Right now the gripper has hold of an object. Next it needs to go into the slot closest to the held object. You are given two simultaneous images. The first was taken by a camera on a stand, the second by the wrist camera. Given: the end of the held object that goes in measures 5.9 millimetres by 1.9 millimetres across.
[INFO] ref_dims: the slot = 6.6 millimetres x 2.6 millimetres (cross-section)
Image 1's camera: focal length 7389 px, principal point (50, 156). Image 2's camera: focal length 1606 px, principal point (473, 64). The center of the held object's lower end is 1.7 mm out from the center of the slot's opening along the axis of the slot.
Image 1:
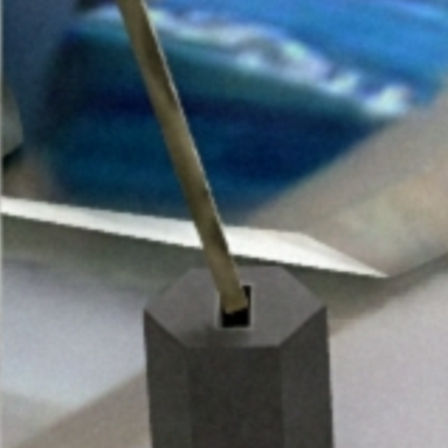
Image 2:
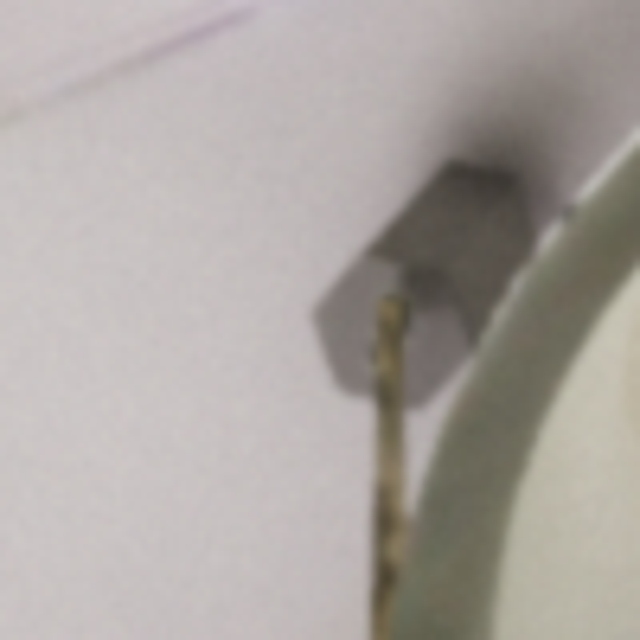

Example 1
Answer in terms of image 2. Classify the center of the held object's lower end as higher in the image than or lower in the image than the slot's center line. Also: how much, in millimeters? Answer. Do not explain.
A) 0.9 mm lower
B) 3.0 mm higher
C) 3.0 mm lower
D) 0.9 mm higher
B

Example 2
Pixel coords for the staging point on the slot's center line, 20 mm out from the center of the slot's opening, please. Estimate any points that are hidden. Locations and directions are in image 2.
(329, 418)

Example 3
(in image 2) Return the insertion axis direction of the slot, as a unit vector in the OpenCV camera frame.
[0.18, -0.15, 0.97]

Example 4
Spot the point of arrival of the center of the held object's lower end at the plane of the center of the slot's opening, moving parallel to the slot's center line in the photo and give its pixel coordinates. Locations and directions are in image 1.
(237, 325)

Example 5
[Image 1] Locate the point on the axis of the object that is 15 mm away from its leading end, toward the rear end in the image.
(182, 151)

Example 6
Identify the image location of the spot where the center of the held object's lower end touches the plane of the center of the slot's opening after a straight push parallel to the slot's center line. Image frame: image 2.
(393, 300)

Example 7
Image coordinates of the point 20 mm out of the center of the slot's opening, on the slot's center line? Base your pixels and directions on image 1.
(222, 95)

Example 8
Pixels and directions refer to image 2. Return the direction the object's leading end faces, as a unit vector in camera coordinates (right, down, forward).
[-0.05, -0.24, 0.97]

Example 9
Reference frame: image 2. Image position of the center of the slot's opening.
(391, 333)

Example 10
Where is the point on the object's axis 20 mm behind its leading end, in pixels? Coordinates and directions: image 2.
(389, 412)

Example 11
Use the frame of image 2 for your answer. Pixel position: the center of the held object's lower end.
(389, 306)

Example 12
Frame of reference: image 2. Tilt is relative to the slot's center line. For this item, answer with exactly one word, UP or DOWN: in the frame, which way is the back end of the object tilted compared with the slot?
DOWN

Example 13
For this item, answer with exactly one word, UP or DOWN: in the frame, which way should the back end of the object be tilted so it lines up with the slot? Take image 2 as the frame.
UP

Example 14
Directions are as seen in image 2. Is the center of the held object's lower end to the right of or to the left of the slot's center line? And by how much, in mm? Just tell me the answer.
0.2 mm right

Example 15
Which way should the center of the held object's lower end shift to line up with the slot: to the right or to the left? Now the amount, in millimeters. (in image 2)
0.2 mm left

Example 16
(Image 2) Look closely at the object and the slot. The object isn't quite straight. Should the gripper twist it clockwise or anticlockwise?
clockwise

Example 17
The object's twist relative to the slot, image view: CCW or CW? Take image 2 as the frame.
CCW

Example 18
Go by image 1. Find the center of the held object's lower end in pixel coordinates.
(236, 307)

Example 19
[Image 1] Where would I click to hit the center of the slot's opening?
(234, 306)

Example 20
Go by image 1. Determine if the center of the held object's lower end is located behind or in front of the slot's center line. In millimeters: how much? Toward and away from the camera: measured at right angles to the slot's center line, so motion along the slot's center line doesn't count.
3.0 mm in front

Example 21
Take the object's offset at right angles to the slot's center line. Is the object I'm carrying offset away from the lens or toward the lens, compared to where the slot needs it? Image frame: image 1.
It's offset toward the lens.
